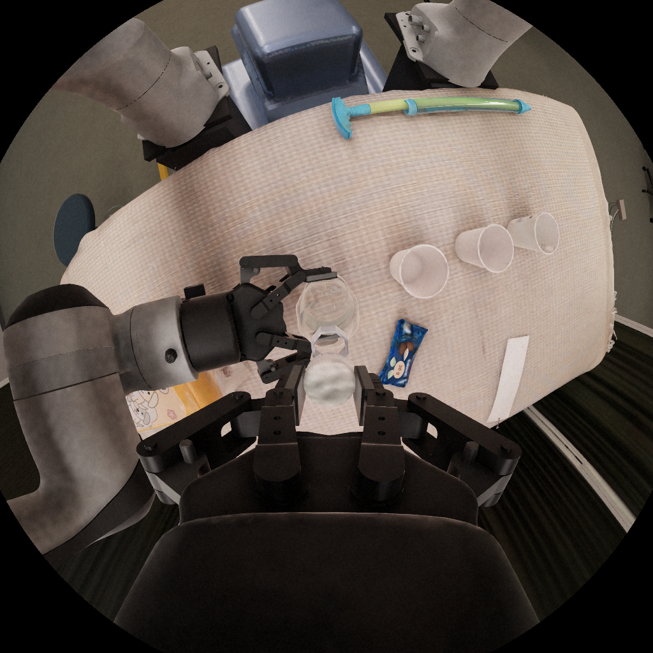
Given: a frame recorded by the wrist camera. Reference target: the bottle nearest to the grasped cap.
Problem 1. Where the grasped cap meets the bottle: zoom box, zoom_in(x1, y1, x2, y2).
zoom_in(270, 320, 390, 440)
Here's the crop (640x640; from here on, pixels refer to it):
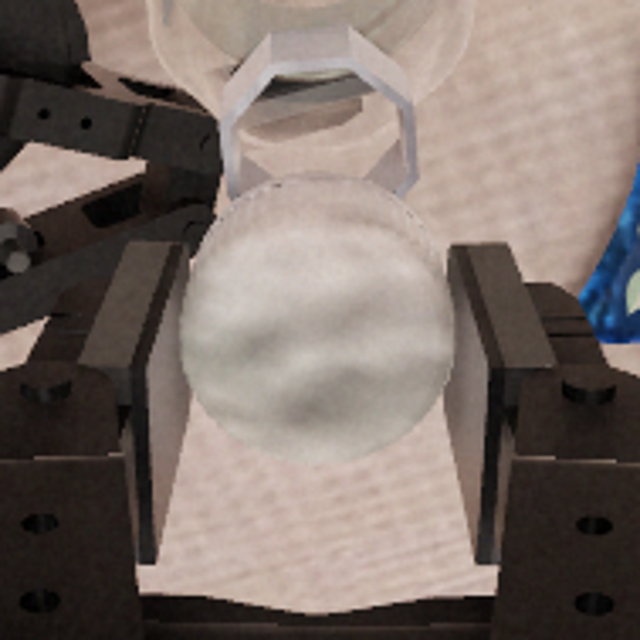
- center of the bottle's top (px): (319, 151)

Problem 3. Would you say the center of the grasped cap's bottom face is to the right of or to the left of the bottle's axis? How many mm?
left, 0.9 mm

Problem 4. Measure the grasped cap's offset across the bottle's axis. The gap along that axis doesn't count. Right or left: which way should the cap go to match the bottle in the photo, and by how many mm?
Right, 0.9 mm

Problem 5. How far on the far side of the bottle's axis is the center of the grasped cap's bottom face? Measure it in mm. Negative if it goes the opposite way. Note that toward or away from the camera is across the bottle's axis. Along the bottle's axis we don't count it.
15.0

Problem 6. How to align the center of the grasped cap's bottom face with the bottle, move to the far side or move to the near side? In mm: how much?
near side, 15.0 mm
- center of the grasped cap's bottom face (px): (318, 292)
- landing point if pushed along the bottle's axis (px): (316, 259)
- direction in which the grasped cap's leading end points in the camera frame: [0.02, -0.18, 0.98]
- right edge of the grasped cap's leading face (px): (444, 286)

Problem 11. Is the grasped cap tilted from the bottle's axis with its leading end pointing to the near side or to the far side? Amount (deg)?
far side, 7°

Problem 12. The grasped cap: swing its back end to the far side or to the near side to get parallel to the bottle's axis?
far side
